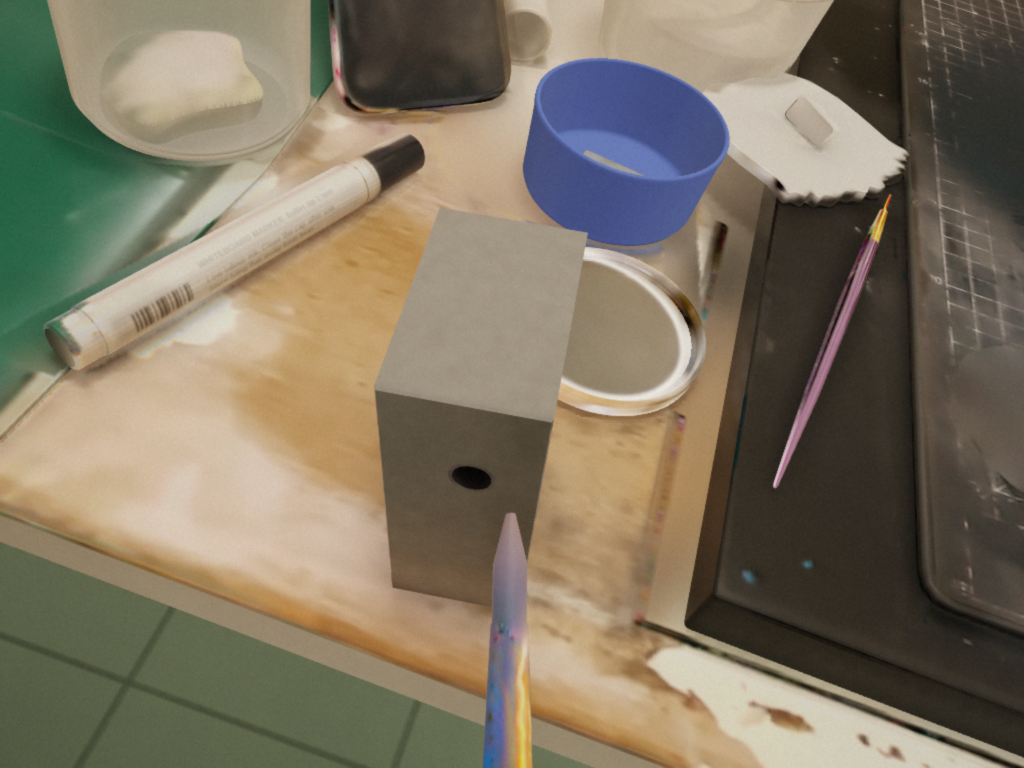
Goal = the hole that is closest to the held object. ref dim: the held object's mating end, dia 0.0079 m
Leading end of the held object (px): [510, 514]
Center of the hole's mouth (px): [471, 478]
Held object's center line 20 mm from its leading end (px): [509, 616]
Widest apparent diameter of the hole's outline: 41 px
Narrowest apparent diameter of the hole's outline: 22 px
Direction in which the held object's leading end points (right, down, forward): [0.01, -0.90, 0.43]
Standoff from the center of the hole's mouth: 8.6 mm
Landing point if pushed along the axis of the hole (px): [517, 478]
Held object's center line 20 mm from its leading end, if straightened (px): [491, 605]
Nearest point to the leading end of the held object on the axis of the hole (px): [463, 512]
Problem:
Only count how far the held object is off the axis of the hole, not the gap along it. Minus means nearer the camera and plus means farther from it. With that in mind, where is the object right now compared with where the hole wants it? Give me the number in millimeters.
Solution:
-3.7 mm
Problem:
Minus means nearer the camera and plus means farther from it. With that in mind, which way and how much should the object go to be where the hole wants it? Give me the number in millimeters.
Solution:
+3.7 mm
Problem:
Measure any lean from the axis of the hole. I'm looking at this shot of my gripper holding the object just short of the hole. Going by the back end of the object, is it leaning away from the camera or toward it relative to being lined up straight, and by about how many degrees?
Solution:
Away from the camera, 14°
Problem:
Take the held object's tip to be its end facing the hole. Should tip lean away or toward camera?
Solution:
away
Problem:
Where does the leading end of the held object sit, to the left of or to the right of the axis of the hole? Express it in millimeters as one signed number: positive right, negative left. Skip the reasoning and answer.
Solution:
9.5
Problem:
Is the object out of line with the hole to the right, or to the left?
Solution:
right
